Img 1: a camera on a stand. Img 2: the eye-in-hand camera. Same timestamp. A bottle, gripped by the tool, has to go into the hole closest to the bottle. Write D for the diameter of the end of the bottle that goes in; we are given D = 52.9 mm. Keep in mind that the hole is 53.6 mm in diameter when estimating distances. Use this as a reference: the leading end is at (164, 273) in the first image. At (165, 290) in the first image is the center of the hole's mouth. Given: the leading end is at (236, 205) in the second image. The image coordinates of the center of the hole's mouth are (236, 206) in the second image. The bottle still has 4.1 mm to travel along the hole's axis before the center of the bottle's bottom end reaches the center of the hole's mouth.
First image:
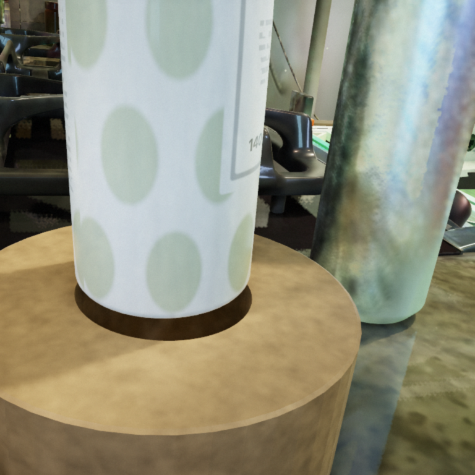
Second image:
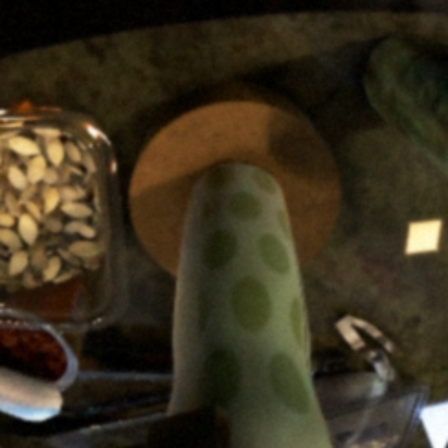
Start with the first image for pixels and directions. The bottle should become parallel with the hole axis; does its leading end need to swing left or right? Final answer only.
left

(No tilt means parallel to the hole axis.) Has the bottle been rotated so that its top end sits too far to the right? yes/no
no

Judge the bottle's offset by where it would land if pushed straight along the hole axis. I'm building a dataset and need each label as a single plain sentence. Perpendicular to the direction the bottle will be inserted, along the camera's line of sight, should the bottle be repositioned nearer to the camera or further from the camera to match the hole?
It should be repositioned nearer to the camera.

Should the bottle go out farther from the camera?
No

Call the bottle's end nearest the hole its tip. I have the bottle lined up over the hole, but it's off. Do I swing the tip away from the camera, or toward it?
Toward the camera.

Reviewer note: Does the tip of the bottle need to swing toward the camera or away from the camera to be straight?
The tip needs to swing 2° toward the camera.
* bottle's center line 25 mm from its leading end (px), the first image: (165, 198)
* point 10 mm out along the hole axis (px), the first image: (167, 261)
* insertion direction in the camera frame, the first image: [-0.10, 0.91, 0.40]
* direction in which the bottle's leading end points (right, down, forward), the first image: [-0.07, 0.90, 0.44]
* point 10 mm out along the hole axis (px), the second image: (237, 215)
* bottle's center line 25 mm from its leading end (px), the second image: (237, 230)
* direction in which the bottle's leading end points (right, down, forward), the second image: [-0.02, -0.56, 0.83]
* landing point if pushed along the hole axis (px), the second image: (235, 201)
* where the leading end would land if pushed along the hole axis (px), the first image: (163, 285)
